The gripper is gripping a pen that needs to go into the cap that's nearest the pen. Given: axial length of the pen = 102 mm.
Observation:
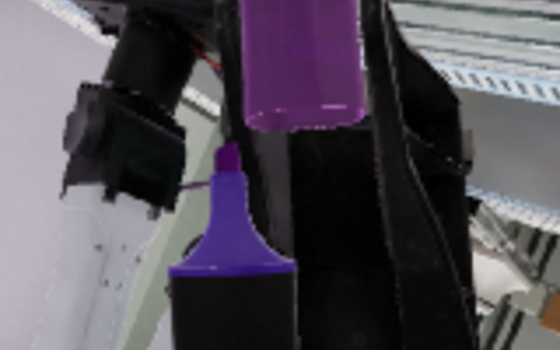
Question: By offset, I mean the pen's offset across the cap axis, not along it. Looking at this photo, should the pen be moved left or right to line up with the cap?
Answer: It should be moved right.
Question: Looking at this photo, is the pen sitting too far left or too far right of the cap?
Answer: It's sitting too far left.
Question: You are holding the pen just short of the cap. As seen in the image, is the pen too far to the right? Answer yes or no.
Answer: No
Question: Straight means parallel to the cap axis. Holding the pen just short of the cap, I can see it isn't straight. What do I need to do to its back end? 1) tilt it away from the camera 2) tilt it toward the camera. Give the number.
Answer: 2
